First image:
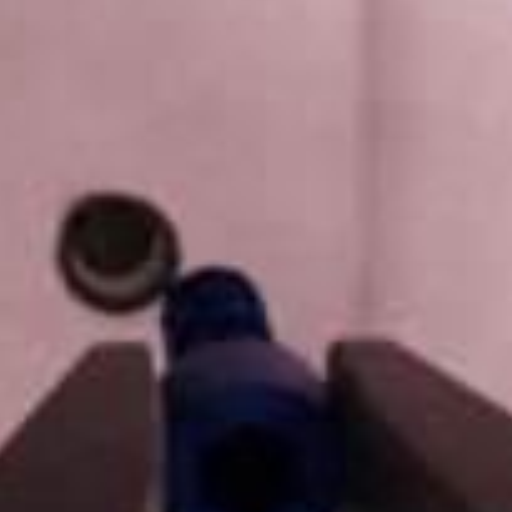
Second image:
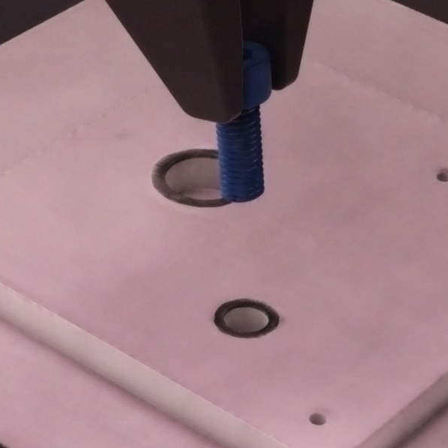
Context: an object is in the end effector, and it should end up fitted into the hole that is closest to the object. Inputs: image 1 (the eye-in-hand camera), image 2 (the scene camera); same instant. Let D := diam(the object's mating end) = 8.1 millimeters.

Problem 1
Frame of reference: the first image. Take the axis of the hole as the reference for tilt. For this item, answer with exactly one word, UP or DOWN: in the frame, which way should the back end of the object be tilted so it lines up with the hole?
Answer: UP

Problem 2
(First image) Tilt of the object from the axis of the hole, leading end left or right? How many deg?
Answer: 0°

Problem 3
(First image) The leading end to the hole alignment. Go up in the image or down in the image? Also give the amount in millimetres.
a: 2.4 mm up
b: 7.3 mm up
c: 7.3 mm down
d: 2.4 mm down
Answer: d

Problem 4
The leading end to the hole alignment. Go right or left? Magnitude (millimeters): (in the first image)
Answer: Left, 6.1 mm

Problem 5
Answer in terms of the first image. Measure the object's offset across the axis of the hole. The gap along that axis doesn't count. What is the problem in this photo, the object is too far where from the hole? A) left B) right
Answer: B
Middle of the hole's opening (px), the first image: (116, 253)
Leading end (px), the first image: (211, 311)
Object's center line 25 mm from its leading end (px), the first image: (244, 454)
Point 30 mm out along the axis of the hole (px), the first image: (131, 327)
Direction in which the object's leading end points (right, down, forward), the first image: [0.02, -0.34, 0.94]
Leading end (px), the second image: (242, 192)
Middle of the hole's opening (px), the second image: (246, 318)
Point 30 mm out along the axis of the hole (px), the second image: (253, 192)
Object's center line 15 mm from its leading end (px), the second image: (238, 120)
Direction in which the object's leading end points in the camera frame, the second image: [0.06, 0.84, 0.55]
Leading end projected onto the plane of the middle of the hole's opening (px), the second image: (235, 337)
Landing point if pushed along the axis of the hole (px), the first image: (177, 230)
